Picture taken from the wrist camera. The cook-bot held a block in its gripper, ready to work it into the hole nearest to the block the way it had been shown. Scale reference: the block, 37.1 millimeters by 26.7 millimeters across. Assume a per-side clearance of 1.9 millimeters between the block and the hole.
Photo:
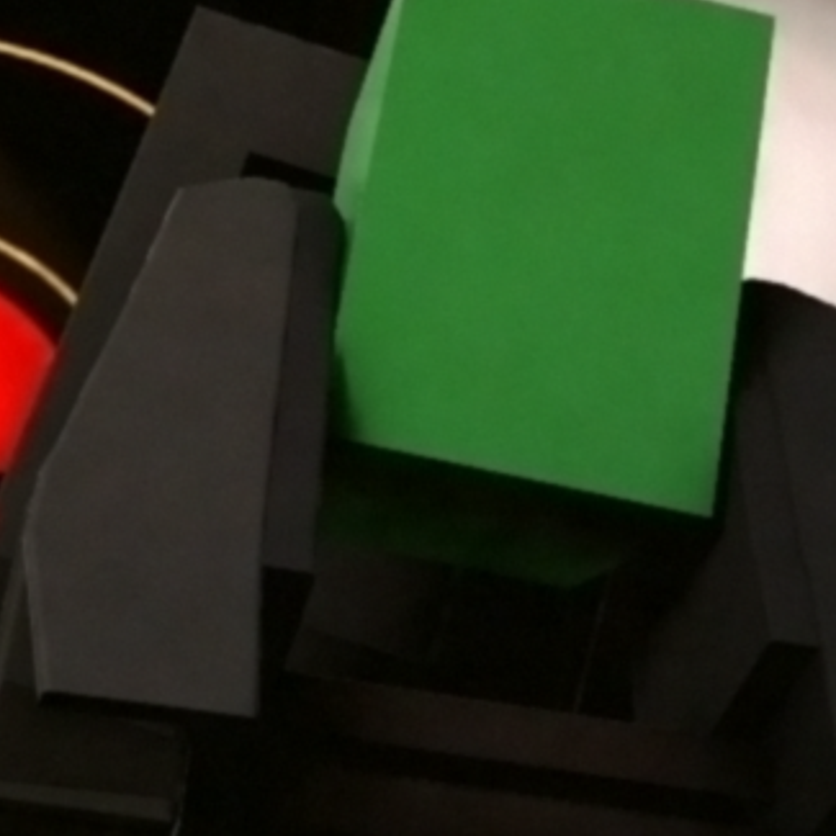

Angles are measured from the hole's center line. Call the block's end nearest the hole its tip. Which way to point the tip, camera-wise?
Toward the camera.
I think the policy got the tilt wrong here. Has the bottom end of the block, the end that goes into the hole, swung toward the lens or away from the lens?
away
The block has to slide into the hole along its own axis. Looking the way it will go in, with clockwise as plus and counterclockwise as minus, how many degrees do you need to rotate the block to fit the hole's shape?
+7°
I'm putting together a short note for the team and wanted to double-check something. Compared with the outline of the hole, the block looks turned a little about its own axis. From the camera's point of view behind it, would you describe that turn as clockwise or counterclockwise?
Counterclockwise
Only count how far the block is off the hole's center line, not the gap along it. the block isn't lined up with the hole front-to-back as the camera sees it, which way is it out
back, away from the camera
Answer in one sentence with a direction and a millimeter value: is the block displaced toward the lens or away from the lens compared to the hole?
It is displaced 5.7 mm away from the lens.
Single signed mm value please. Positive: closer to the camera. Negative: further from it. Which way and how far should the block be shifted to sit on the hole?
5.7
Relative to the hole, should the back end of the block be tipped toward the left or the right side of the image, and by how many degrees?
Toward the left side, 4 degrees
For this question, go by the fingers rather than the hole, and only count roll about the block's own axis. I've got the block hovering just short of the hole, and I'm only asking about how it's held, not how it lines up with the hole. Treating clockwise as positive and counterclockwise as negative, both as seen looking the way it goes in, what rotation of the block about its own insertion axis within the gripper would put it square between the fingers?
-3°
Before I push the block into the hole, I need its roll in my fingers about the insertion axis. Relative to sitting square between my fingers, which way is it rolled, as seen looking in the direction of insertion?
Clockwise
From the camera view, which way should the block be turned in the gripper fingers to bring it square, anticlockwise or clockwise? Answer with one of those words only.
anticlockwise
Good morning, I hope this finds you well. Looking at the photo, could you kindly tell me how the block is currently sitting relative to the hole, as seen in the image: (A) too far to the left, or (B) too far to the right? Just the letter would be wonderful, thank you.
B
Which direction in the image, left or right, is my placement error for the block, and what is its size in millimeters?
Right, 8.8 mm
